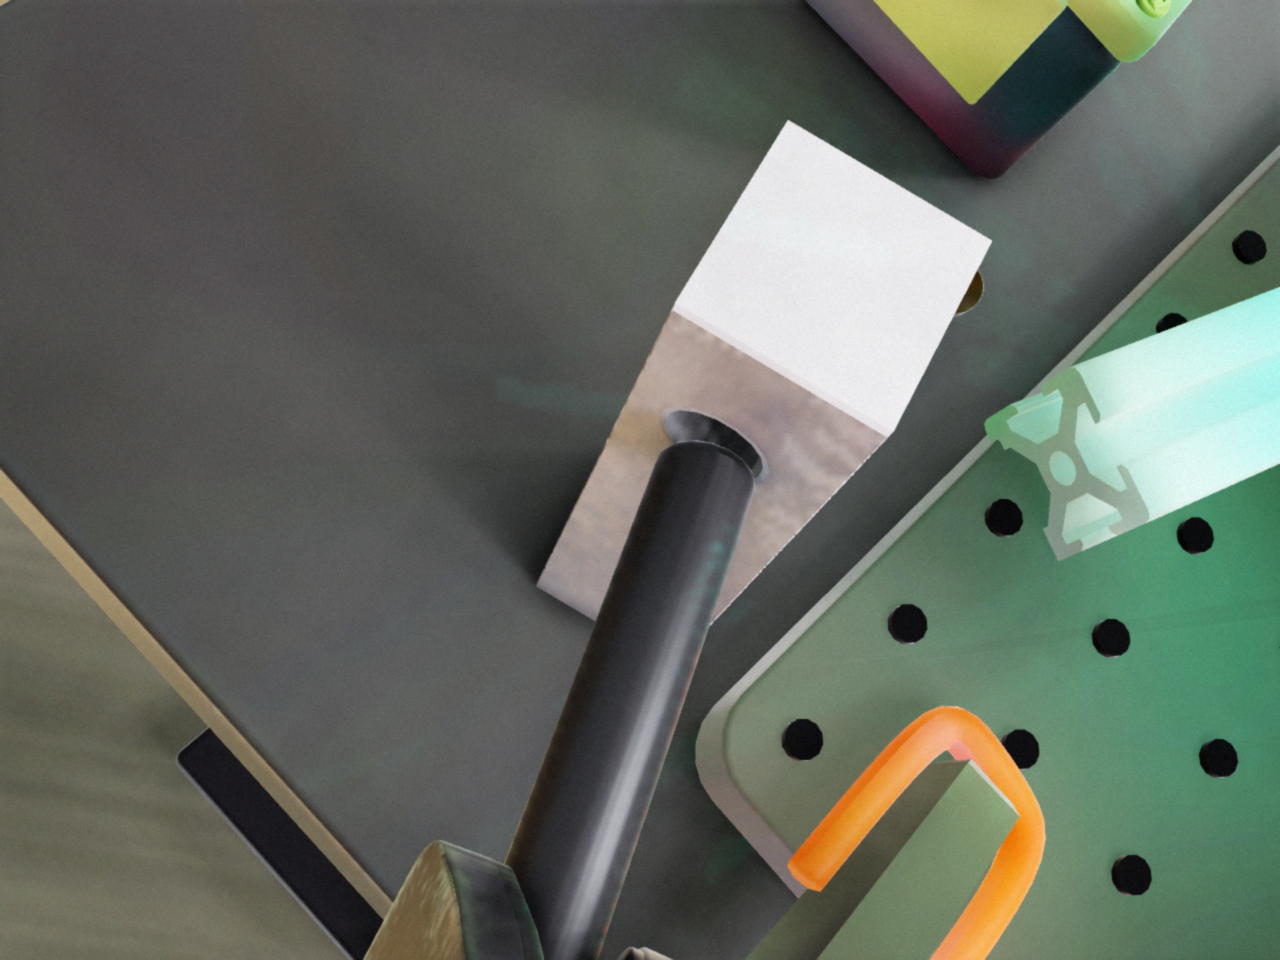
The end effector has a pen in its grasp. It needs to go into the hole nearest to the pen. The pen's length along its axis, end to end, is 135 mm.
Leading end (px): (710, 462)
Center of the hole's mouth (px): (713, 445)

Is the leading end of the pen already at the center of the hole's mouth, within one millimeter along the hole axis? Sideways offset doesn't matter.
Yes
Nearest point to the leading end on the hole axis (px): (709, 452)
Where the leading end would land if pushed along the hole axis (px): (713, 456)
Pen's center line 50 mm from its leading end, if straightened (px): (473, 875)

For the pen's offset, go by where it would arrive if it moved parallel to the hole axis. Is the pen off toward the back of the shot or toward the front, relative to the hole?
Toward the back

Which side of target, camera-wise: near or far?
Far.
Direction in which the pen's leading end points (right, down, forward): [0.31, -0.81, 0.50]
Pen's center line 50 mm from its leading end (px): (555, 901)

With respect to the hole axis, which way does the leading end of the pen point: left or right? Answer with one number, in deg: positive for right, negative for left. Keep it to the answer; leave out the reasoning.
-9

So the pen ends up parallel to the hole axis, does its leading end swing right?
Yes

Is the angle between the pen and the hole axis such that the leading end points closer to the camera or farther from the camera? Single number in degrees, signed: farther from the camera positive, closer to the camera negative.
6

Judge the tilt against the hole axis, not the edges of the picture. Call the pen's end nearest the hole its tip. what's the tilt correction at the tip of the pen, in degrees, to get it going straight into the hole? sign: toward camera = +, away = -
+6°
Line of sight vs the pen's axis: 59 deg
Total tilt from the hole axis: 11 deg
